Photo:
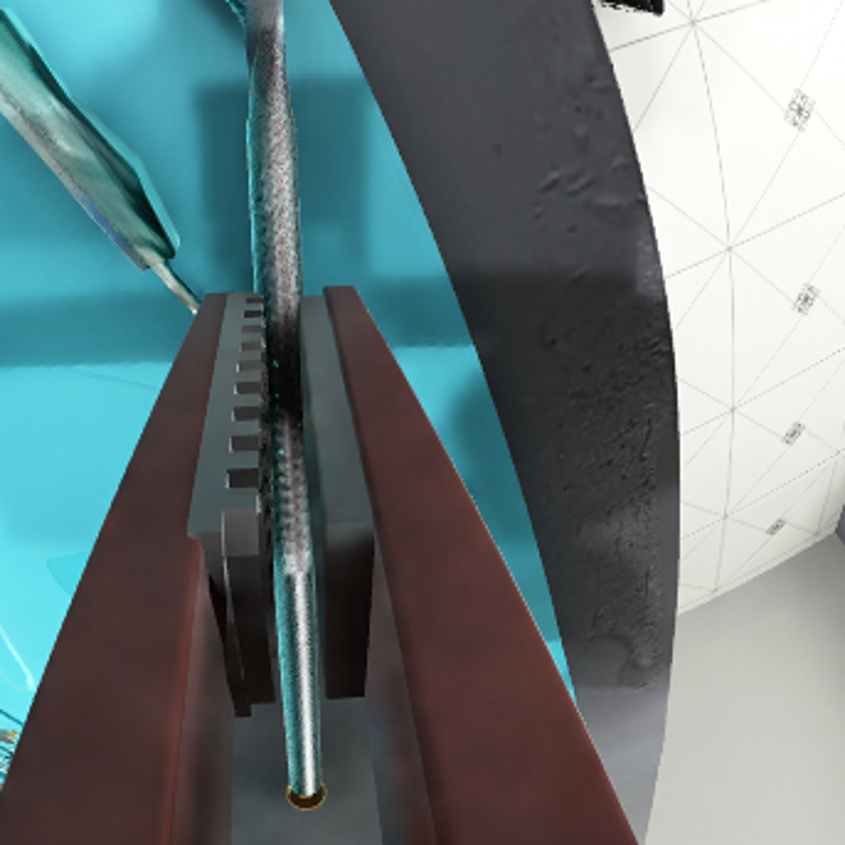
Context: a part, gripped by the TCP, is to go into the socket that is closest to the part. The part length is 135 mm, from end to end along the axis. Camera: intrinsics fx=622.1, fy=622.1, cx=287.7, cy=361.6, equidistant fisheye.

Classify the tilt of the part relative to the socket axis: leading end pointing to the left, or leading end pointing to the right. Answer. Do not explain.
Right
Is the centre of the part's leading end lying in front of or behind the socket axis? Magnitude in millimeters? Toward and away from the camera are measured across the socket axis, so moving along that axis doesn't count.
1 mm behind
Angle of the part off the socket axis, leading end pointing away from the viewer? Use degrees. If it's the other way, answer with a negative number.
-21
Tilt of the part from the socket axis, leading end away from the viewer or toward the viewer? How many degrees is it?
21 degrees toward
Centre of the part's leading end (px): (305, 786)
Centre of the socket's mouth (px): (306, 792)
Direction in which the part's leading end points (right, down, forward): [0.05, 0.98, 0.21]
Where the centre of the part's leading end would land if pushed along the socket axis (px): (305, 788)
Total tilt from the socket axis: 22 degrees
